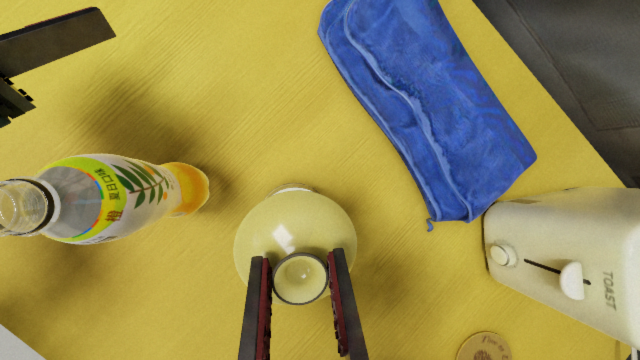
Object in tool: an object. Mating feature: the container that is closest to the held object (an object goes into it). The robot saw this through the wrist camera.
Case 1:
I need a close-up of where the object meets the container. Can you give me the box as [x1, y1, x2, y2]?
[180, 90, 450, 360]
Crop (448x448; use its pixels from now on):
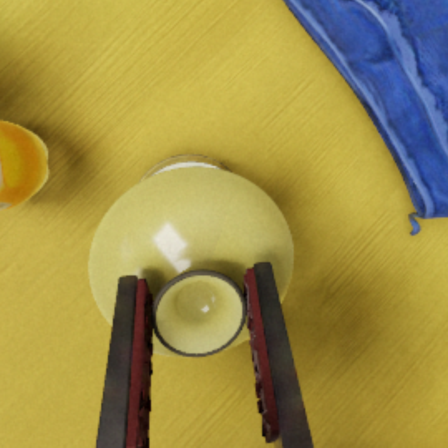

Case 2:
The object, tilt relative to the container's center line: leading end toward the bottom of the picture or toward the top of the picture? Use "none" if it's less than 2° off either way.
up

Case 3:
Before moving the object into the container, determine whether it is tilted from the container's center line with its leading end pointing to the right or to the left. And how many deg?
2° left

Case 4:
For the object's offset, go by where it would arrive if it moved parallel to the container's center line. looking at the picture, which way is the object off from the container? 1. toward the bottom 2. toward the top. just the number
2

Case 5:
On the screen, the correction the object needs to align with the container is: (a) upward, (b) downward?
(b) downward

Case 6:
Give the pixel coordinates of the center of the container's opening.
(191, 224)

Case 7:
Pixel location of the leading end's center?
(195, 264)

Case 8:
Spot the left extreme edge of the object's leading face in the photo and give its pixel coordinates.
(89, 270)

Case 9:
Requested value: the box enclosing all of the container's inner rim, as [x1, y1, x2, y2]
[128, 163, 250, 284]

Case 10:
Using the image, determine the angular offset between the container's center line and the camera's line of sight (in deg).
12

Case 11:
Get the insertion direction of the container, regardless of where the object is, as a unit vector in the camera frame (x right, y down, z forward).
[-0.11, -0.02, 0.99]

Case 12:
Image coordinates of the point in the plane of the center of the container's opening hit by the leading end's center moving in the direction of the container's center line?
(192, 206)

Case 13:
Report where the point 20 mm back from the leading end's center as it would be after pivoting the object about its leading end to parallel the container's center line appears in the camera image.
(195, 284)
